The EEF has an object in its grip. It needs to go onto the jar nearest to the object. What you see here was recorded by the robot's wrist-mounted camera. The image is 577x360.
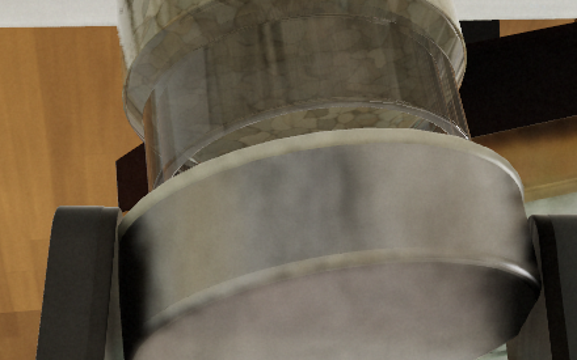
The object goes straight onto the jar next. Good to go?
No. Tilt the object's rear end 3 degrees closer to the camera, pivoting on its leading end. Shift the object 5.1 mm farther from the camera. Then guide it straight on.
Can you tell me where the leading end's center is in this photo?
(321, 226)
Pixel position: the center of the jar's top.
(315, 191)
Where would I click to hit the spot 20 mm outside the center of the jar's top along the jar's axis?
(342, 349)
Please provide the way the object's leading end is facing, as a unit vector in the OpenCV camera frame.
[-0.17, -0.86, 0.47]
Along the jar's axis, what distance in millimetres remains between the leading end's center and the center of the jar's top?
7.3 mm
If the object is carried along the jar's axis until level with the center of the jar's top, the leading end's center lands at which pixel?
(311, 170)
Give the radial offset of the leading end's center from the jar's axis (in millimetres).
5.1 mm
